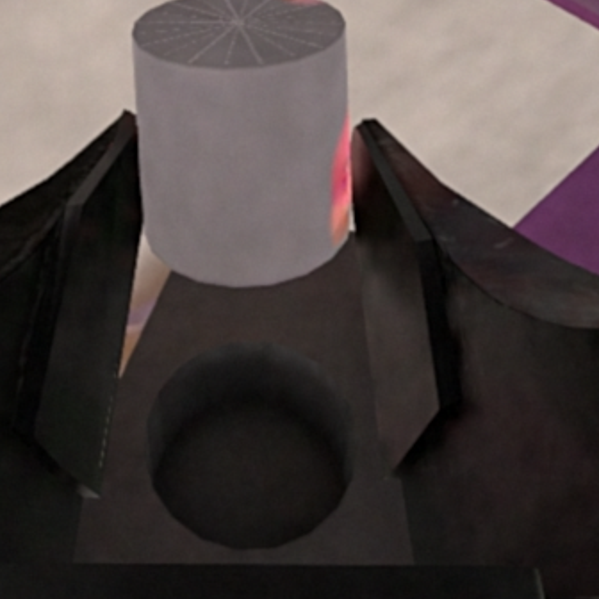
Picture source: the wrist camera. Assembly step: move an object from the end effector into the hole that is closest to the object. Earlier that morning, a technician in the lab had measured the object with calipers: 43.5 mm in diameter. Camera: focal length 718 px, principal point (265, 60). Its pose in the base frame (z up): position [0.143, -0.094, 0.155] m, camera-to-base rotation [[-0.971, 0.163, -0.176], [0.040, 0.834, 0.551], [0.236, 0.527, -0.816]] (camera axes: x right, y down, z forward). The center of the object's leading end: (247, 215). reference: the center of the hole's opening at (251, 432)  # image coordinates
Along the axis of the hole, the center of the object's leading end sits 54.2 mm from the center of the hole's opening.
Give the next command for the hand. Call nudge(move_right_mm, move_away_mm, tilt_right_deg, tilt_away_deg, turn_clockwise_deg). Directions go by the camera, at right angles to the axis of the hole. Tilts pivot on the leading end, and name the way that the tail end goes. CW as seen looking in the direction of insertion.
nudge(2.0, -16.0, 3, -8, 0)
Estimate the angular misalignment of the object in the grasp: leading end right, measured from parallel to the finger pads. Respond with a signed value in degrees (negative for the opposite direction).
3
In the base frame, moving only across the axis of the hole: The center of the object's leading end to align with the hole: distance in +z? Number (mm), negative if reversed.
16.0
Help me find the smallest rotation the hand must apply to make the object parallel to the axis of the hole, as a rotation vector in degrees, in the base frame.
[-9, 1, -1]
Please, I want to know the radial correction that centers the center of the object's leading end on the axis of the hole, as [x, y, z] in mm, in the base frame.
[1.8, -0.1, 16.0]
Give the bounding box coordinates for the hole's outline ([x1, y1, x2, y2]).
[144, 340, 358, 550]
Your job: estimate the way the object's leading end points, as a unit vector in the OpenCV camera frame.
[0.03, 0.91, 0.41]
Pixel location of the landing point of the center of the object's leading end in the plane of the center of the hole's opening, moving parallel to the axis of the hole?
(244, 370)
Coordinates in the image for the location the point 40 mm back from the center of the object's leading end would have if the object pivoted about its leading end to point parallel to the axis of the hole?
(250, 56)
